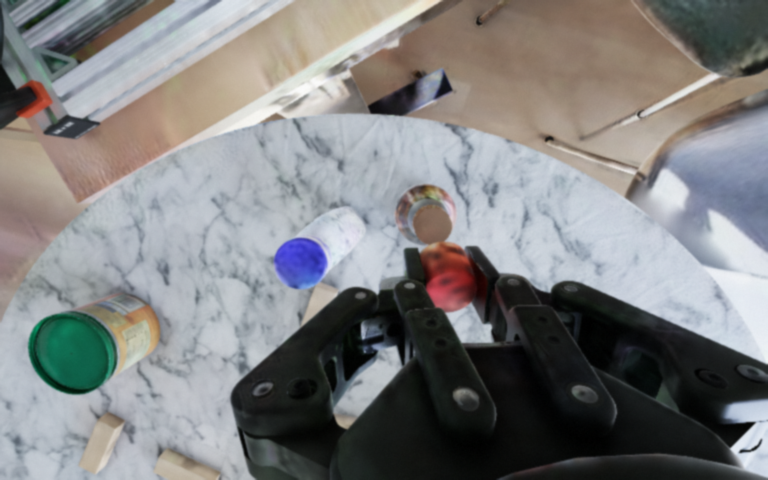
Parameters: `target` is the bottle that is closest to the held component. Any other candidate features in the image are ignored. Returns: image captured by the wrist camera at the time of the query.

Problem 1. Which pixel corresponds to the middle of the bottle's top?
x=433, y=226
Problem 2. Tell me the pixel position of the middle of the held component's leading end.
x=441, y=263
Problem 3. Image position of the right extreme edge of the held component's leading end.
x=467, y=262
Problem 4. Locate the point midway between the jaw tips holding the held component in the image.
x=439, y=263
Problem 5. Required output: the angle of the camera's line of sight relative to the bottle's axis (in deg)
8 deg
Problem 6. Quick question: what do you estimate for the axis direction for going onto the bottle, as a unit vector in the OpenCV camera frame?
[0.07, -0.15, 0.99]
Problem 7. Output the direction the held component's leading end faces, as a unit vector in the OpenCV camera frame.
[-0.04, -0.55, 0.84]
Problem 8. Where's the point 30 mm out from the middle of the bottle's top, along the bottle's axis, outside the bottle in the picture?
x=438, y=234
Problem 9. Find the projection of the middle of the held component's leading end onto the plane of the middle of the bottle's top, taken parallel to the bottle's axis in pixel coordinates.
x=436, y=253
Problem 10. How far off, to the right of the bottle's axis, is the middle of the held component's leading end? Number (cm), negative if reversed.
+0.22
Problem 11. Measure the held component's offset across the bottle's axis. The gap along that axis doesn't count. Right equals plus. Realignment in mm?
-2.2 mm
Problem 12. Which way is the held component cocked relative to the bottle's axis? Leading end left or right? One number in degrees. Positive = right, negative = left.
-6
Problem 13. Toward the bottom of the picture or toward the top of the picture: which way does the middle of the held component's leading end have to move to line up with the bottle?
Up
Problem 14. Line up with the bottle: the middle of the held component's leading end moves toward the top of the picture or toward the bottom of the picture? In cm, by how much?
Up, 1.50 cm
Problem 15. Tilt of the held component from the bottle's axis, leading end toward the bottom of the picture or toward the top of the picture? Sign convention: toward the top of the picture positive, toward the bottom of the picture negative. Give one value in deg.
+24
